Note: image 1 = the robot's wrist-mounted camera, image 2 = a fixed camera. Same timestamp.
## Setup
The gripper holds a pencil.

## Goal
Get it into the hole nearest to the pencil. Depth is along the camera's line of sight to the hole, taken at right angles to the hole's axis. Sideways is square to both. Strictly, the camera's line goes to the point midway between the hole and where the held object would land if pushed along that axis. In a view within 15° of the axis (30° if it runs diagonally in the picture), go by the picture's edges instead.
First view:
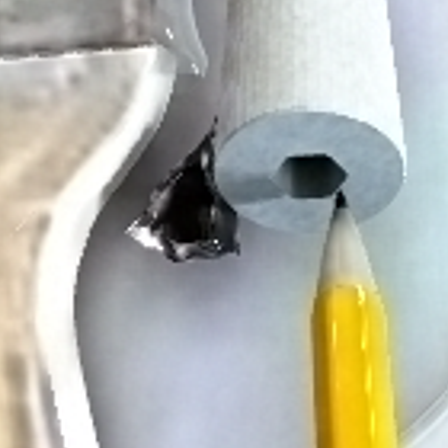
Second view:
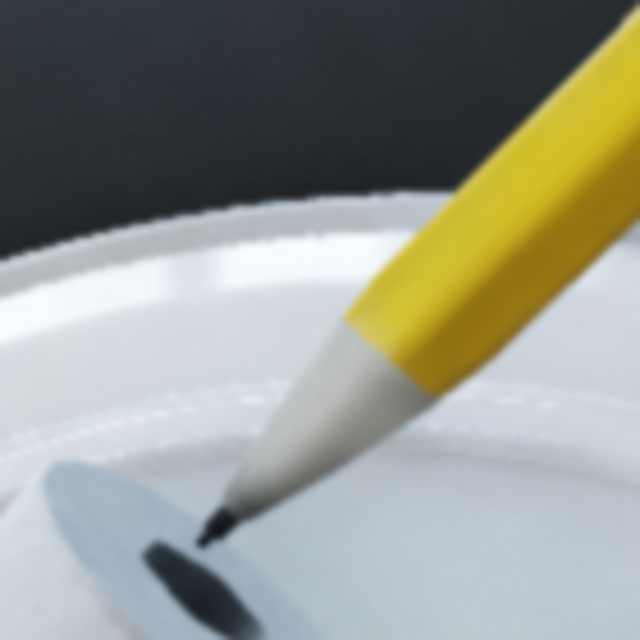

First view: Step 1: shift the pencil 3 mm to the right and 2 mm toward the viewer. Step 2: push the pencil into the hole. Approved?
Not yet. That move goes the wrong way. Tilt the pencil's tail end 6° toward the viewer, pivoting on its leading end. Move the pencil 3 mm to the left and 2 mm toward the viewer. Then push it straight in.
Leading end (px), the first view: [340, 191]
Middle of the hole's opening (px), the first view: [309, 177]
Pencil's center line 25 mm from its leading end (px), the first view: [352, 404]
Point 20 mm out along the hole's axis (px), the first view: [313, 335]
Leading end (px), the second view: [198, 546]
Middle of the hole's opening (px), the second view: [205, 595]
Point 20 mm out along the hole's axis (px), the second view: [500, 289]
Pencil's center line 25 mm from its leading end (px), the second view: [581, 172]
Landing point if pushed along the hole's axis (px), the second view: [187, 557]
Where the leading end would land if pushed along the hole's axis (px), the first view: [339, 185]
